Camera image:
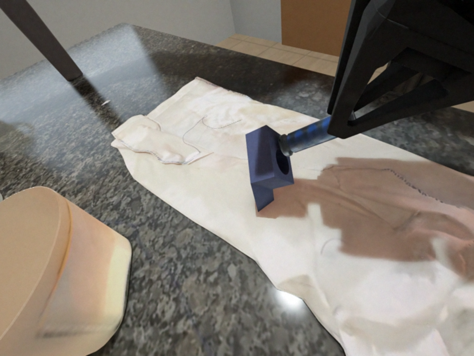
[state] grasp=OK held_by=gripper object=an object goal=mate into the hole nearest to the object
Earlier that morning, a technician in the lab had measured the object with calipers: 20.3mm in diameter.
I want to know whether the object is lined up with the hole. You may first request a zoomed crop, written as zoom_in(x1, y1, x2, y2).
zoom_in(240, 90, 370, 220)
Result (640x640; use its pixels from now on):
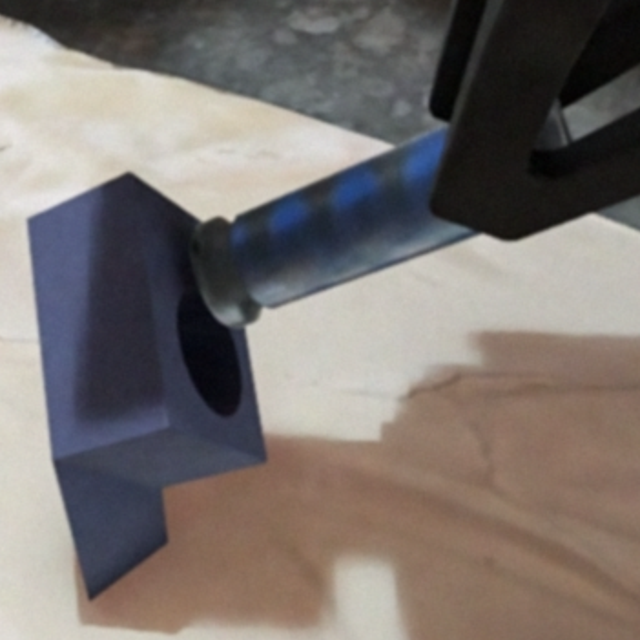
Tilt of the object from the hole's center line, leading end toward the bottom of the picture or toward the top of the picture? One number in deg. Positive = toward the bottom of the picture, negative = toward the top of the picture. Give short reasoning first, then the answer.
Leading end at [216, 277]
50 mm back along its center line: [508, 162]
If it were straight, that would be at [510, 168]
The difference has a component of 6.9 px toward the top of the picture
At about 6.54 px/mm, that's 6.9 / 6.54 = 1.1 mm
Its rear end leans asin(1.1 / 50) = 1° that way, so its leading end points toward the bottom of the picture
Answer: +1
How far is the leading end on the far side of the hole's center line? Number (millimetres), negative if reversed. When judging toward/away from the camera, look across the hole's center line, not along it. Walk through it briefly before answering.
Leading end at [216, 277], hole at [210, 352]
Gap along the axis ≈ 2.8 mm
Pushed straight in, it lands at [202, 282]
Its miss has a component of 14.4 px further from the camera
Scale that way ≈ 2.16 px/mm
Offset = 14.4 / 2.16 = 6.7 mm
Answer: +6.7
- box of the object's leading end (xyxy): [187, 224, 243, 330]
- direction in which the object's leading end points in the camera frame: [-0.76, 0.26, 0.59]
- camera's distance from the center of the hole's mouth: 18.6 cm
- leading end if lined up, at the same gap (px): [224, 347]
